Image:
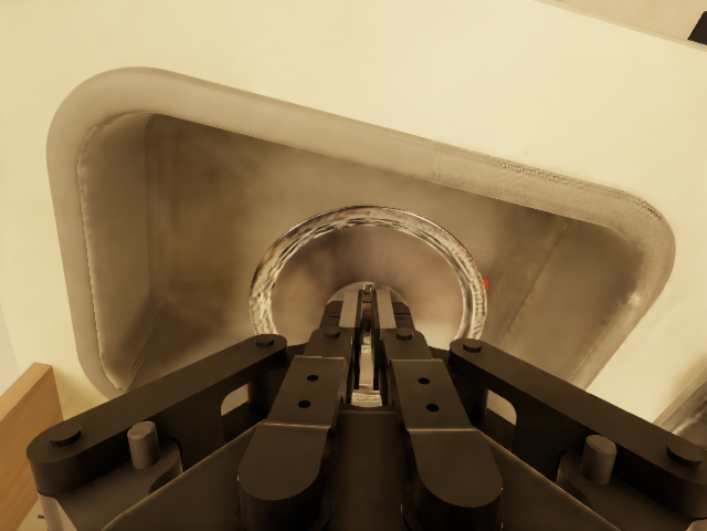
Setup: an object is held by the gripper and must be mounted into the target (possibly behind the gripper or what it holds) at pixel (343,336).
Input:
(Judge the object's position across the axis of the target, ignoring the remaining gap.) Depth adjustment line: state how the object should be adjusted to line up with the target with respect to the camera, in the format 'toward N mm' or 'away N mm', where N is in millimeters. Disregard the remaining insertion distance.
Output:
away 18.0 mm
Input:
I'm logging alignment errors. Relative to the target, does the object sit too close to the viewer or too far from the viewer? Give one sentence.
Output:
It sits too close to the viewer.
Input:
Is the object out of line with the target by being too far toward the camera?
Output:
Yes
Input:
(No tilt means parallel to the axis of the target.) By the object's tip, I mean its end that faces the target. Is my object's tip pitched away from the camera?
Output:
Yes.
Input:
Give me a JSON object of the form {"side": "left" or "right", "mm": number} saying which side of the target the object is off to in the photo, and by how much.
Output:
{"side": "right", "mm": 9.9}
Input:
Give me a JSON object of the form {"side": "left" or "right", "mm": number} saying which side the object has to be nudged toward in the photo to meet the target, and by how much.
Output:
{"side": "left", "mm": 9.9}
